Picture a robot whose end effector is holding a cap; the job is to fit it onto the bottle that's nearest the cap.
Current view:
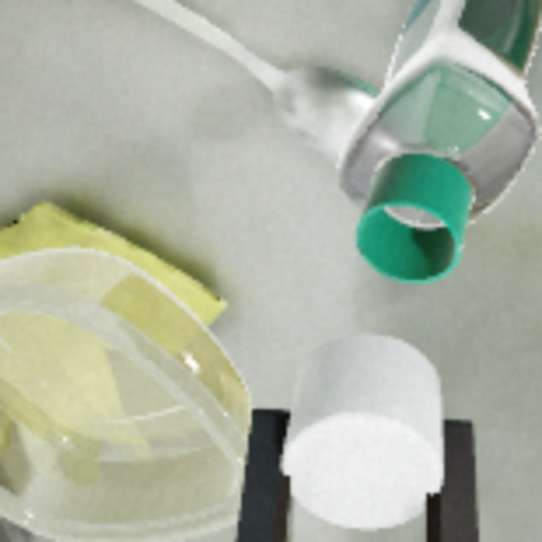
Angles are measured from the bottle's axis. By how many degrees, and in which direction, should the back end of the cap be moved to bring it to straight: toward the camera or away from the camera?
12°, away from the camera
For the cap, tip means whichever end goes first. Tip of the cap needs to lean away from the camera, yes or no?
No
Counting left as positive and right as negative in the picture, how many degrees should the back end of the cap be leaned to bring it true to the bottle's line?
7°
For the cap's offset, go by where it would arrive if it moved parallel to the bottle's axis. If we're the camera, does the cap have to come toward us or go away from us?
toward us
